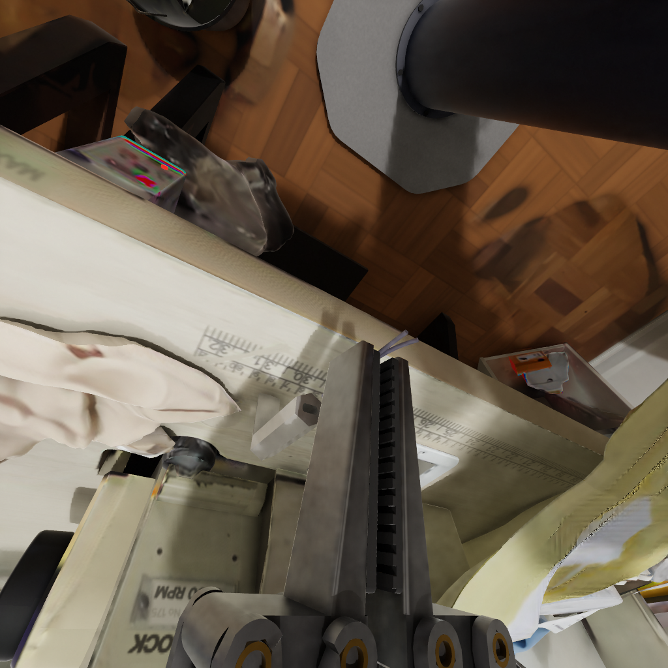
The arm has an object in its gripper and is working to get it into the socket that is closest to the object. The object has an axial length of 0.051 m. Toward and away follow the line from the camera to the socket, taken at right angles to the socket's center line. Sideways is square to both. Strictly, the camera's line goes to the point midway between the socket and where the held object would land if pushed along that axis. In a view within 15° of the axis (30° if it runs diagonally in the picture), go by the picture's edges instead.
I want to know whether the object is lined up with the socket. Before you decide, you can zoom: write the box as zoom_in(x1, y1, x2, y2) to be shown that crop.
zoom_in(280, 360, 380, 460)
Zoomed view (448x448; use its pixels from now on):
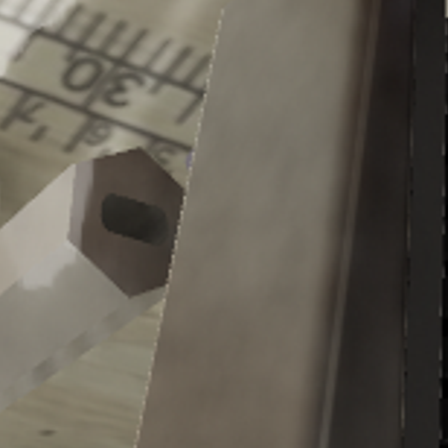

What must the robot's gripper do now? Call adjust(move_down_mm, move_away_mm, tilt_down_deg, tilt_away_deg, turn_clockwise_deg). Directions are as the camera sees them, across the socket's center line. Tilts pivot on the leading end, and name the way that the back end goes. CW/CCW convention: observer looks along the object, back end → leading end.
adjust(-0.3, -2.3, 0, -1, 0)

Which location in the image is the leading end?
(197, 174)

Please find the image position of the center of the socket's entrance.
(134, 219)

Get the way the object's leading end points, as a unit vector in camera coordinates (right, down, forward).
[-0.54, 0.54, 0.64]

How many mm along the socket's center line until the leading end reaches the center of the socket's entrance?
8.6 mm

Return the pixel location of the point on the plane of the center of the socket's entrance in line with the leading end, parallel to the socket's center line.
(151, 209)
